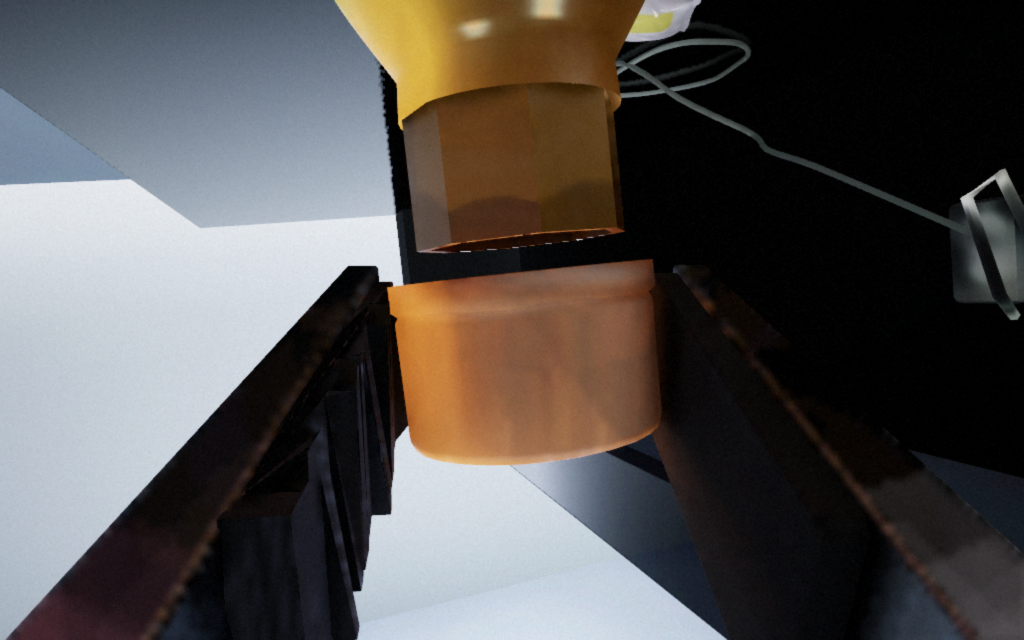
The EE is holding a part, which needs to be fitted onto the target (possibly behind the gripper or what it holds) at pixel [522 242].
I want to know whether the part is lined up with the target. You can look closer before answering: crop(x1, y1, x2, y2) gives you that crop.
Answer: crop(240, 110, 670, 540)
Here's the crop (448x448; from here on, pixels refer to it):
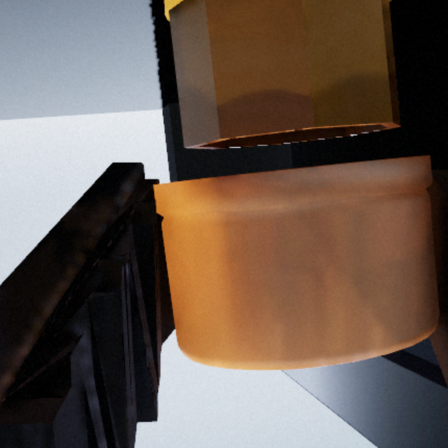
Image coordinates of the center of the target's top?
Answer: (294, 138)
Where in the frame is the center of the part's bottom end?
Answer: (291, 170)
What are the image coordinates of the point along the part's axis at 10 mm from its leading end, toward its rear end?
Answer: (300, 257)
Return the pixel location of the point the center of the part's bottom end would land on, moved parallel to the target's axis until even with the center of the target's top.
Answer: (287, 137)
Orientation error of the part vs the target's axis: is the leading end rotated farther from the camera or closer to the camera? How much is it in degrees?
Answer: 0°
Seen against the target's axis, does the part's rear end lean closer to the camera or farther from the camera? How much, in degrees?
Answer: 0°
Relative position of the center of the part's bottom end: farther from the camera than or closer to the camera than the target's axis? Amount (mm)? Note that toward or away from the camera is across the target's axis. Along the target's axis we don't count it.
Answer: Can't tell exactly from this view: probably between 8.0 mm closer and 3.0 mm farther. A closer look or another angle would help.
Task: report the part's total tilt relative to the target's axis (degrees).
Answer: 1
